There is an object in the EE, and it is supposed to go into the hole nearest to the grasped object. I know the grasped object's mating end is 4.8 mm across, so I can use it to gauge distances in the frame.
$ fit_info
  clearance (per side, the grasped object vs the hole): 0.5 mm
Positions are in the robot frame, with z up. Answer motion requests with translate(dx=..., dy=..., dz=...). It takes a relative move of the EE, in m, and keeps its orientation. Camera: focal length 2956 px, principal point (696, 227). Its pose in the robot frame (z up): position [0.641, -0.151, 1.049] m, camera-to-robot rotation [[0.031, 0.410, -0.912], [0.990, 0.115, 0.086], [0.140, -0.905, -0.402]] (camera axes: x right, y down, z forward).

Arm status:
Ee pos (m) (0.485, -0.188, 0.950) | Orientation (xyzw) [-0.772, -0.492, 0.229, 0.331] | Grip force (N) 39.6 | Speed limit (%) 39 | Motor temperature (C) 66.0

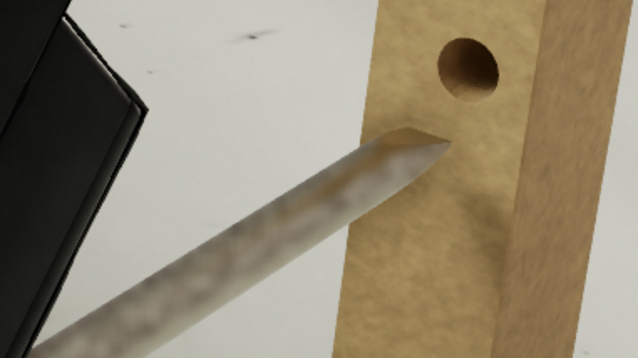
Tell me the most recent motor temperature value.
66.0 C
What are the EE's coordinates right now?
(0.485, -0.188, 0.950)
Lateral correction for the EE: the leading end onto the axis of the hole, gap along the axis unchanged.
translate(dx=0.000, dy=0.000, dz=0.005)
